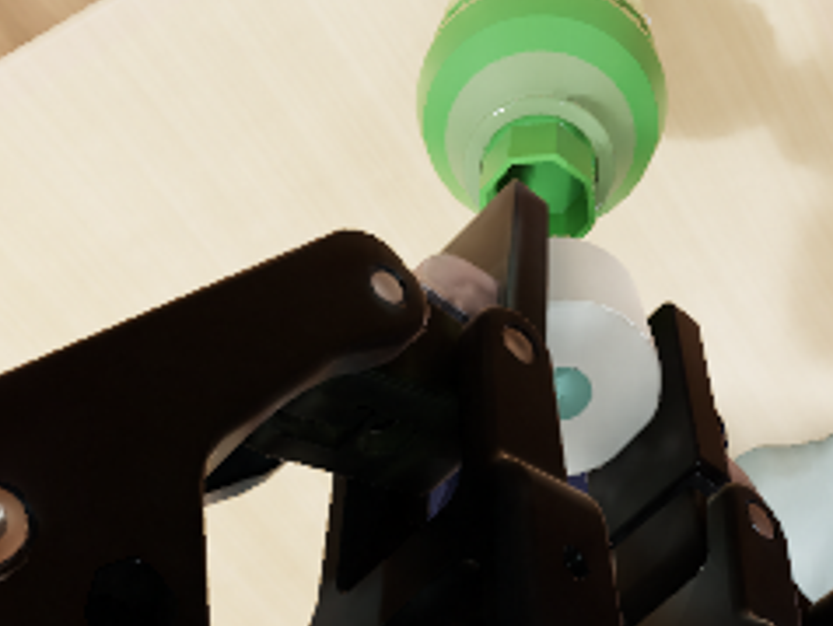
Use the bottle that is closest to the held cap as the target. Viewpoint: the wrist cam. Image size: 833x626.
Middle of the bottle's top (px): (537, 208)
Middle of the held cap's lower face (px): (551, 315)
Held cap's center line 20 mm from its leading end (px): (561, 391)
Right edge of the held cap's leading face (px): (640, 312)
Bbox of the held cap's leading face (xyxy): [461, 234, 639, 393]
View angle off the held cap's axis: 32°
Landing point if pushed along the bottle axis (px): (553, 216)
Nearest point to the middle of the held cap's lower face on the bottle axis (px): (533, 306)

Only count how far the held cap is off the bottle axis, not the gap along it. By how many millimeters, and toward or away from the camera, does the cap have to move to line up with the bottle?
1.7 mm toward the camera.

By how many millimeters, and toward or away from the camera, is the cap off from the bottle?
1.7 mm away from the camera.

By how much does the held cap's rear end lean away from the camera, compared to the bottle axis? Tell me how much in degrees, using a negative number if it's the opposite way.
-1

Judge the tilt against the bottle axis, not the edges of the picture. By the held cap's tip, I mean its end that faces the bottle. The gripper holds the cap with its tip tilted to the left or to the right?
The tip is tilted to the left.

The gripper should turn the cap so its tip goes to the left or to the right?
So the tip goes to the right.
